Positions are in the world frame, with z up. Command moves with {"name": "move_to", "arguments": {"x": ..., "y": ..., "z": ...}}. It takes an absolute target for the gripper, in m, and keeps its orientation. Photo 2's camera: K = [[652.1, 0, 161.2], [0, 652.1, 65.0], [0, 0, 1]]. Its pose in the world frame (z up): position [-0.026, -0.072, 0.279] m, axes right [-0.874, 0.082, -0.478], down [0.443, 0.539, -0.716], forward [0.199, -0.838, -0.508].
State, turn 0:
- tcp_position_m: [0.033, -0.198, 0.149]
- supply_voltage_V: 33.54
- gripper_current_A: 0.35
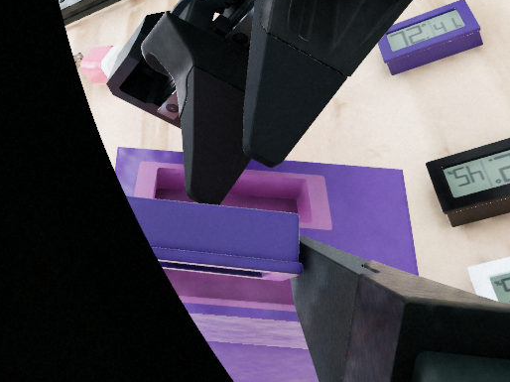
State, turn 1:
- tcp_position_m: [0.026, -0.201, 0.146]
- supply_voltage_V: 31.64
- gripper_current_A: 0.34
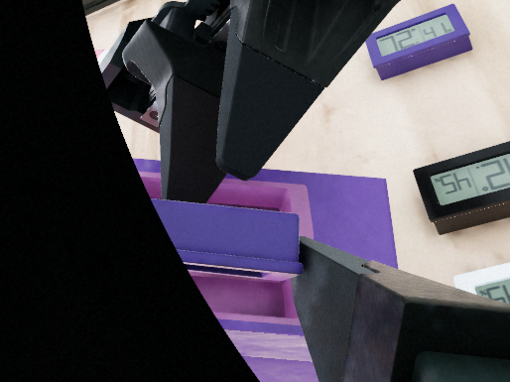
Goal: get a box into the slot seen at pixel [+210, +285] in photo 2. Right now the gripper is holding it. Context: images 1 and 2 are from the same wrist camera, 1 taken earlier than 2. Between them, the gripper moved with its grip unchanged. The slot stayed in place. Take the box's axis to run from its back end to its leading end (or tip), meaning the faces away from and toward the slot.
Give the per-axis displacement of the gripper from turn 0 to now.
[-0.007, -0.003, -0.003]
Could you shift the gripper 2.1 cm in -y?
{"name": "move_to", "arguments": {"x": 0.026, "y": -0.222, "z": 0.146}}
